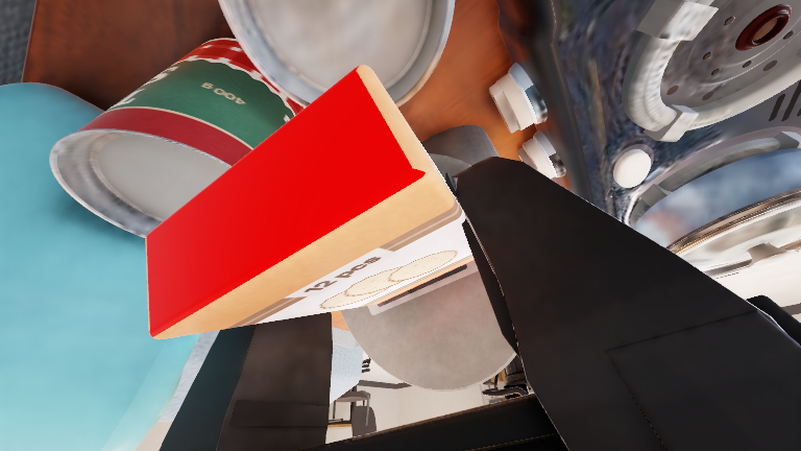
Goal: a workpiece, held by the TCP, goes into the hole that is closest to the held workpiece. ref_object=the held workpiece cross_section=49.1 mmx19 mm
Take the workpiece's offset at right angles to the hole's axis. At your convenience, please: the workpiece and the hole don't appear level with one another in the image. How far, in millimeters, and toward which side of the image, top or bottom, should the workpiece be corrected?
Toward the bottom, 3 mm
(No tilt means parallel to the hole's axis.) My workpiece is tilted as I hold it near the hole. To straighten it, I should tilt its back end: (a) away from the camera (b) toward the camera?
a
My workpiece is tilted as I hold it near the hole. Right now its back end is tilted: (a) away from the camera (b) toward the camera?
b
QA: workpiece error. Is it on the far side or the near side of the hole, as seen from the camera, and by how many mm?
Near side, 11 mm
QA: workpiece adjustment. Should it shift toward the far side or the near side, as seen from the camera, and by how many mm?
Far side, 11 mm
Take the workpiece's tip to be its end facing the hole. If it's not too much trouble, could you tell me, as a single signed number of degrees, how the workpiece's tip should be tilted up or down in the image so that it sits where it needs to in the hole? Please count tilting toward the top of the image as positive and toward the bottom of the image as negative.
+8°
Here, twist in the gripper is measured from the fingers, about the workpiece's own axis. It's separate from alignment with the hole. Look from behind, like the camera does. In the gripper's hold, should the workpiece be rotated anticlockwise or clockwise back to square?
It should be rotated clockwise by 2 degrees.
